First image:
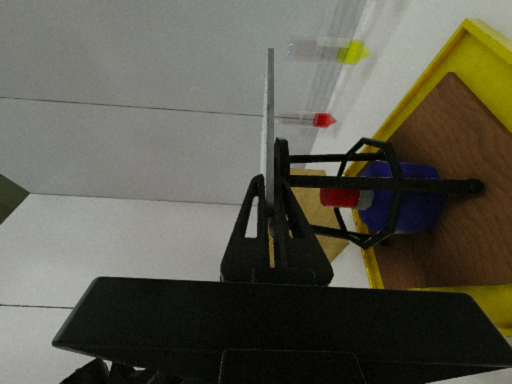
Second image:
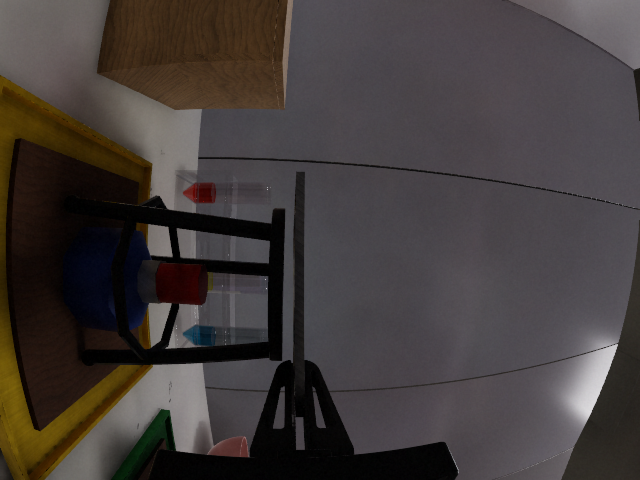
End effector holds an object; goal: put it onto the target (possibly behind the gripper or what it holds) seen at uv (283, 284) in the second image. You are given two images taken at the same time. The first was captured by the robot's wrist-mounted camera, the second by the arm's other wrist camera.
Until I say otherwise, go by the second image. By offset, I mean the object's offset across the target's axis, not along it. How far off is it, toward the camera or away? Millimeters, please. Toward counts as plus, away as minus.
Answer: -22.1 mm
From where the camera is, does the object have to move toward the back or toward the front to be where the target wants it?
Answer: front
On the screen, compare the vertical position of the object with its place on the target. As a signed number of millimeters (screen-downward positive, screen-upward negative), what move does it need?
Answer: -7.5 mm
